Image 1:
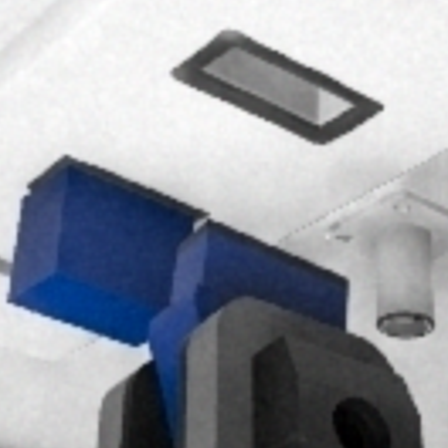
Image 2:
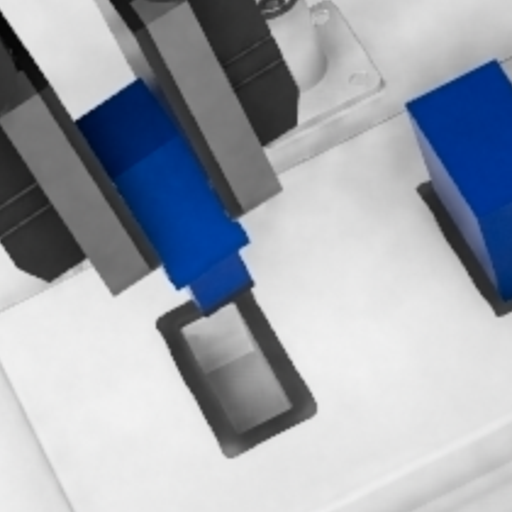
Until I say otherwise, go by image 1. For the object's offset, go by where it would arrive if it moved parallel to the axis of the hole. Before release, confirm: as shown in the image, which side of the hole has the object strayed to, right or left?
Left
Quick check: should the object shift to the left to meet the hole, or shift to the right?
It should shift to the right.
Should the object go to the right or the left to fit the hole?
It should go to the right.
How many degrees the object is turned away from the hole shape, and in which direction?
6.5° counterclockwise
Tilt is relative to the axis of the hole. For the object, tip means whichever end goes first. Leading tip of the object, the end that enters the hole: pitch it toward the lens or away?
Toward the lens
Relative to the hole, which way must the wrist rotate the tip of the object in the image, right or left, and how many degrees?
Left, 2.4 degrees
